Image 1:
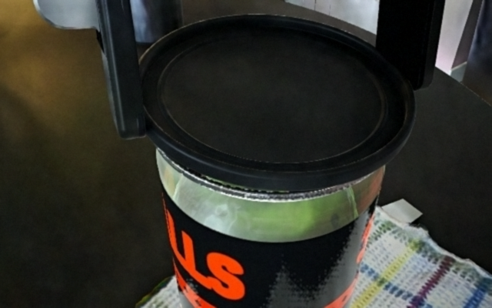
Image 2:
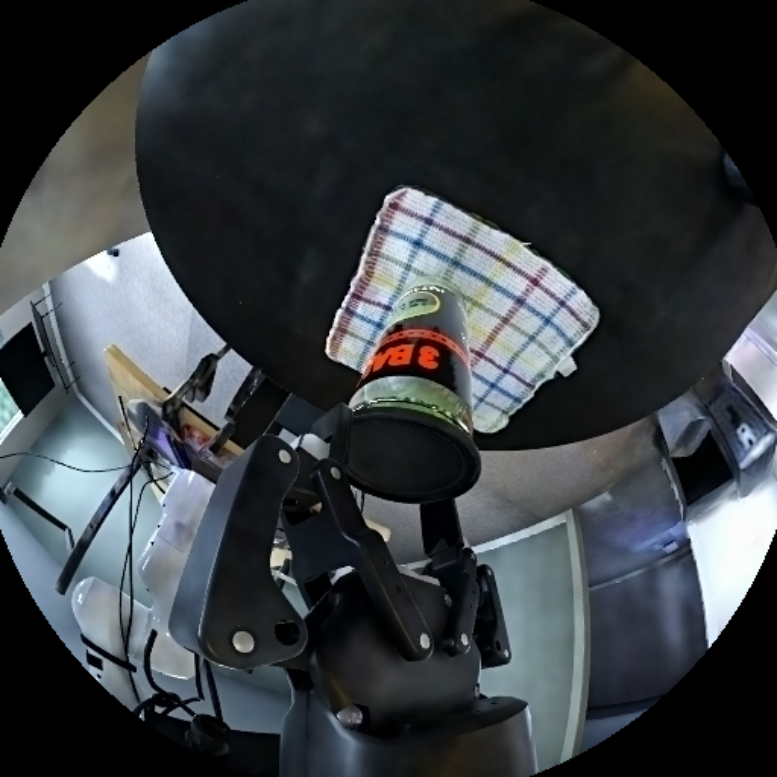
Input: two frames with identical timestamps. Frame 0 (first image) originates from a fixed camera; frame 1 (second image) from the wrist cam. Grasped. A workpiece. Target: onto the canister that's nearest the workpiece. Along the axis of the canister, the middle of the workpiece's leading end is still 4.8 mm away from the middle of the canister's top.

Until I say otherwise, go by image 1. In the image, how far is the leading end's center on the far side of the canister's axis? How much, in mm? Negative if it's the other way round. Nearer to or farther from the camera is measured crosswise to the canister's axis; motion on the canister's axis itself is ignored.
-0.2

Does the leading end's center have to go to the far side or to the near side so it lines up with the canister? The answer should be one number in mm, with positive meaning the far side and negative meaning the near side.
0.2

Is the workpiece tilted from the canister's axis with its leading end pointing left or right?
Left

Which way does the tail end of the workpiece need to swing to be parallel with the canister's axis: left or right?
Left

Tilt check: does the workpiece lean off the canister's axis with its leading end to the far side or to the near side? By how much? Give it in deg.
Far side, 1 degree
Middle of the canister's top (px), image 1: [272, 106]
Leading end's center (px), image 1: [272, 93]
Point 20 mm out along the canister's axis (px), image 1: [275, 46]
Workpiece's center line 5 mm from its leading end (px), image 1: [273, 79]
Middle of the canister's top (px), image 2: [403, 454]
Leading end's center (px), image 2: [401, 460]
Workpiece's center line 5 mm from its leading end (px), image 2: [399, 469]
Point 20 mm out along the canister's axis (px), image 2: [396, 485]
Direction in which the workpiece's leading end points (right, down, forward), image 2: [0.20, -0.66, 0.72]
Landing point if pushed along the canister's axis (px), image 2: [402, 453]
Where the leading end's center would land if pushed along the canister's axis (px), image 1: [271, 106]

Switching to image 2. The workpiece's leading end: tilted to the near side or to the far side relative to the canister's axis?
Near side
